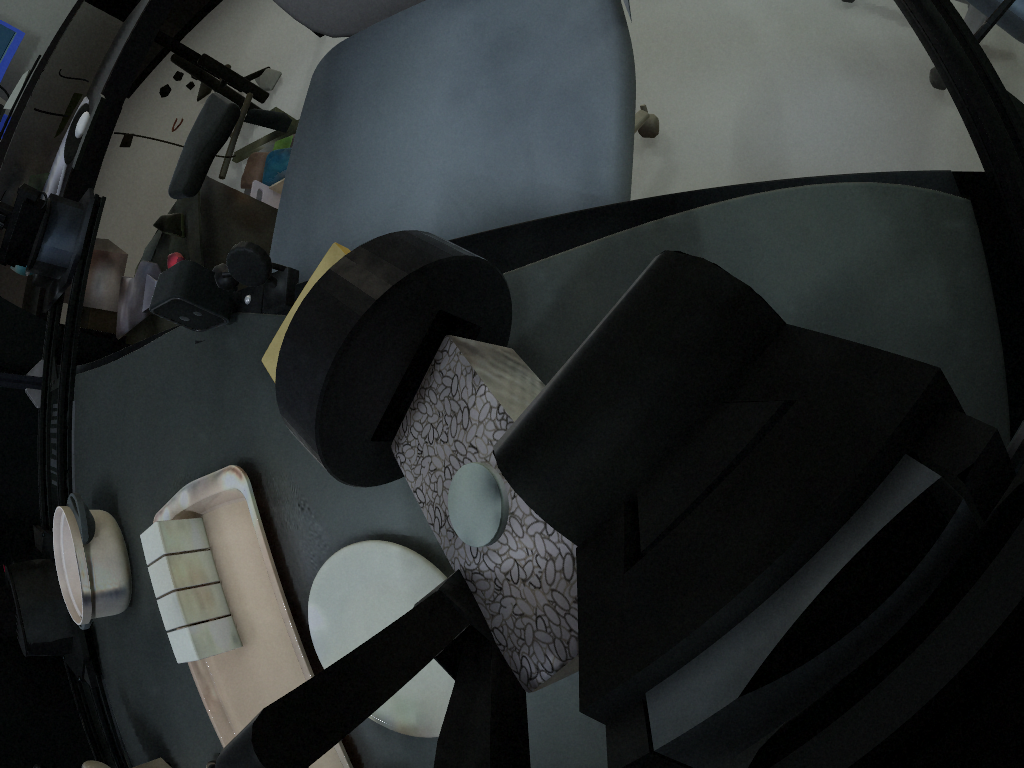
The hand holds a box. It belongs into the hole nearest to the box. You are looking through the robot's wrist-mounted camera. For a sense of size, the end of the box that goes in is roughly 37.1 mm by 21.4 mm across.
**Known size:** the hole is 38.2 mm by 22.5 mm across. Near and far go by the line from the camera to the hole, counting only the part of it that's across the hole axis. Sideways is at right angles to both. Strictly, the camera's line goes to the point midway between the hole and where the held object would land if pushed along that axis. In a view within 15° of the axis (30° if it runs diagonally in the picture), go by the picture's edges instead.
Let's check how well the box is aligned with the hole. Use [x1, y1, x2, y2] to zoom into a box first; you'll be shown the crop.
[270, 210, 710, 650]
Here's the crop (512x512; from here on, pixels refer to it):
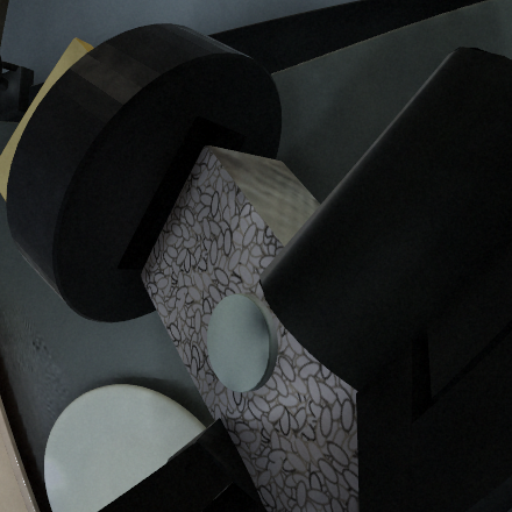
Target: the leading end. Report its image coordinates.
(208, 218)
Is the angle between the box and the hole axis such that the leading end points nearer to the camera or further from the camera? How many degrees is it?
Further, 15°
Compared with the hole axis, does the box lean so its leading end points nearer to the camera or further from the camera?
Further
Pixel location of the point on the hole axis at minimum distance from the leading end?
(203, 214)
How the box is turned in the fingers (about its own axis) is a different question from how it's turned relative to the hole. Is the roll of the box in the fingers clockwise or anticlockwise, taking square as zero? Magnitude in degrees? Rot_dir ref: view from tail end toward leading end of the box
Anticlockwise, 14°
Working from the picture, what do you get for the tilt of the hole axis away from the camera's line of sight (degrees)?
58°
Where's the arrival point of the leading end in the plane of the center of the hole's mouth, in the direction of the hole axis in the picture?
(188, 203)
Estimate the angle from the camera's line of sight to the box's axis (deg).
48°
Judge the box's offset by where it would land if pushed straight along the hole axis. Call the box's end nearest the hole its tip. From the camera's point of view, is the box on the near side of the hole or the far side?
The far side.
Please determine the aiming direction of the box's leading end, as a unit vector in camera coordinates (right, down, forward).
[-0.49, -0.60, 0.63]
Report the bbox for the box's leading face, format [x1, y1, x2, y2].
[138, 141, 281, 278]
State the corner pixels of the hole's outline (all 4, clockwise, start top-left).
(197, 115), (247, 136), (174, 268), (116, 269)
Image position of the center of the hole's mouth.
(183, 199)
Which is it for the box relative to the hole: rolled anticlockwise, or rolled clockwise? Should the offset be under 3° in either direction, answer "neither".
Anticlockwise
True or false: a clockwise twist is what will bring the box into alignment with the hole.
True
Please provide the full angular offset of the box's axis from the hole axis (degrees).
21°
